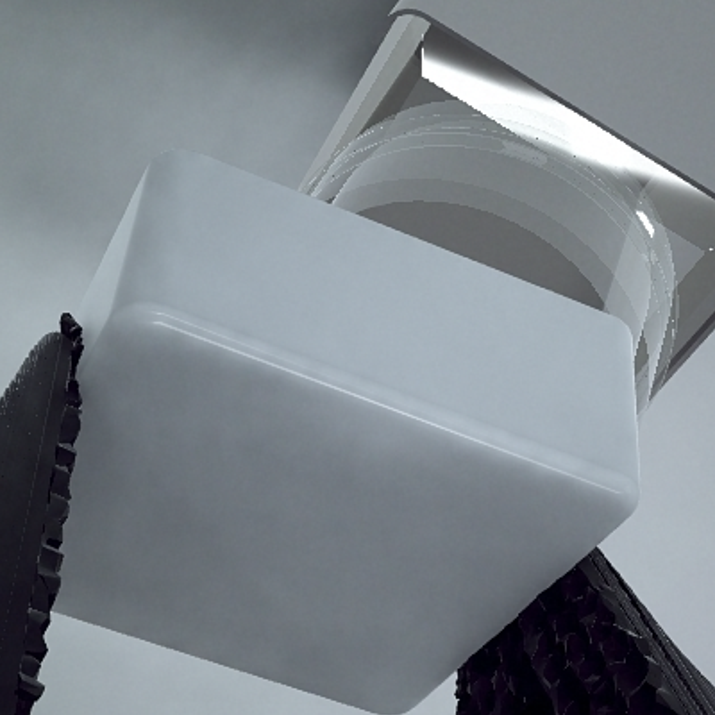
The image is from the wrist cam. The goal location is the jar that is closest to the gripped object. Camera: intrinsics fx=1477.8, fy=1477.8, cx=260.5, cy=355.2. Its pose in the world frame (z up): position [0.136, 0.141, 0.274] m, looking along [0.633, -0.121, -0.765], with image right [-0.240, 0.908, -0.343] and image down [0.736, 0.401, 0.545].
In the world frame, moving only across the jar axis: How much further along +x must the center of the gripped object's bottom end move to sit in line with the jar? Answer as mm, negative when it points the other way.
-2.8

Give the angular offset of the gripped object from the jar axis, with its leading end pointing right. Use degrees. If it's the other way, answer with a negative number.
-16

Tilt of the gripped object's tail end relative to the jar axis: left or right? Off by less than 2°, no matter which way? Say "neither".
Right

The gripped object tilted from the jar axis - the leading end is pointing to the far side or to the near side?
Near side

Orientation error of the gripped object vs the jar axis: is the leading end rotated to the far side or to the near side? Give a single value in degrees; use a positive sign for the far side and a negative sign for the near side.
-9

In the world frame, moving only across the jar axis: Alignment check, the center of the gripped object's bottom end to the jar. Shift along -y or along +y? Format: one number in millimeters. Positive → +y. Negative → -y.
14.1

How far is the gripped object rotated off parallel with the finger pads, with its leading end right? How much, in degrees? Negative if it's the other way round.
1

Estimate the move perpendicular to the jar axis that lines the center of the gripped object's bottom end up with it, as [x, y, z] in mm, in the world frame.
[-2.8, 14.1, 0.0]

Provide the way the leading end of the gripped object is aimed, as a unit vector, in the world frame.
[-0.16, -0.27, -0.95]

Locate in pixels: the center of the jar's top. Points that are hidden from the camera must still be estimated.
(442, 360)

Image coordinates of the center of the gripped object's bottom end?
(305, 386)

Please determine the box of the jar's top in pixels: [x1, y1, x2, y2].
[252, 179, 649, 519]

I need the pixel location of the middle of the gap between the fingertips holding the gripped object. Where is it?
(292, 444)

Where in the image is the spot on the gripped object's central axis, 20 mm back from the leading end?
(287, 518)

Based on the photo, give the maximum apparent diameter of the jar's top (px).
404 px

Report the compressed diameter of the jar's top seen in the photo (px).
319 px

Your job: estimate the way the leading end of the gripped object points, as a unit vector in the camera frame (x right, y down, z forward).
[0.12, -0.75, 0.66]

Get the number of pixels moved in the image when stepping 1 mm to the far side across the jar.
6.2

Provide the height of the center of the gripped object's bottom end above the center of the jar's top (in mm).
12.5 mm

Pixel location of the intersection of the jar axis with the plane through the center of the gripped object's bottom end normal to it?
(416, 416)

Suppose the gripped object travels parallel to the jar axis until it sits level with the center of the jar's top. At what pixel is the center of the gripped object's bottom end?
(336, 333)

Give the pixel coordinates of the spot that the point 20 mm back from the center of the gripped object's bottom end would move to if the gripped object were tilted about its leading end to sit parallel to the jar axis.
(249, 485)

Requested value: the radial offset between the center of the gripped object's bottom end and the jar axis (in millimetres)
14.3 mm
